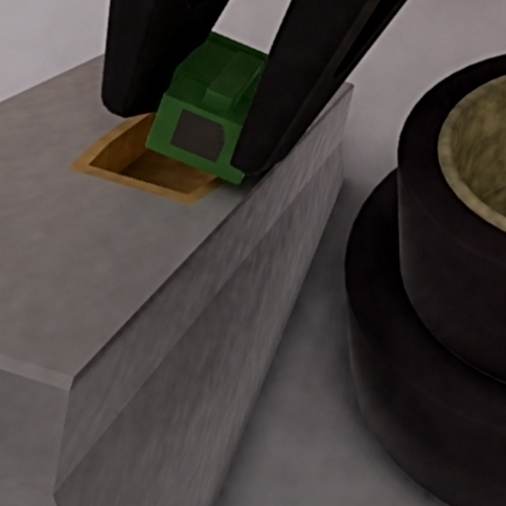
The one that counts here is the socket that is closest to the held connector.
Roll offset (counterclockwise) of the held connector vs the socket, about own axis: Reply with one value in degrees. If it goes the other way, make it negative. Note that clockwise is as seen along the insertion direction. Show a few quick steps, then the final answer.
Across its leading end, its midline runs from [163, 115] to [264, 157]
Matched to the socket, that would run from [165, 113] to [262, 159]
So it's rolled about 7° counterclockwise
=> 7
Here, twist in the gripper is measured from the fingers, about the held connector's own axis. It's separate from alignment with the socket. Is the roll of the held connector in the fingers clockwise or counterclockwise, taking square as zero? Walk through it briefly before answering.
Across its leading end, its midline runs from [163, 115] to [264, 157]
Square in the fingers, that would run from [166, 113] to [262, 160]
So it's rolled about 8° counterclockwise
=> Counterclockwise
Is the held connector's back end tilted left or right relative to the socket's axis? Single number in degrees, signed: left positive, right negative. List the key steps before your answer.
Leading end at [214, 136]
10 mm back along its center line: [239, 70]
If it were straight, that would be at [228, 64]
The difference has a component of 12.5 px right
At about 8.06 px/mm, that's 12.5 / 8.06 = 1.6 mm
Its back end leans asin(1.6 / 10) = 9° that way, so its leading end points left
=> -9
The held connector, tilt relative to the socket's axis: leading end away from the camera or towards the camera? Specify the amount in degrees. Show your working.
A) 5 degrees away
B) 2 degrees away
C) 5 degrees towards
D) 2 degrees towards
Leading end at [214, 136]
10 mm back along its center line: [239, 70]
If it were straight, that would be at [228, 64]
The difference has a component of 2.1 px towards the camera
At about 2.5 px/mm, that's 2.1 / 2.5 = 0.8 mm
Its back end leans asin(0.8 / 10) = 5° that way, so its leading end points away from the camera
=> A
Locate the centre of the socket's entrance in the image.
[175, 149]
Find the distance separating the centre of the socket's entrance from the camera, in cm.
13.3 cm
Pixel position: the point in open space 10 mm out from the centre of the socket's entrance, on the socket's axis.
[188, 77]
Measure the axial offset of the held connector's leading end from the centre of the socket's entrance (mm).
2.3
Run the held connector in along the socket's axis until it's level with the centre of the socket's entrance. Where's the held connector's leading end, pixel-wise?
[211, 153]
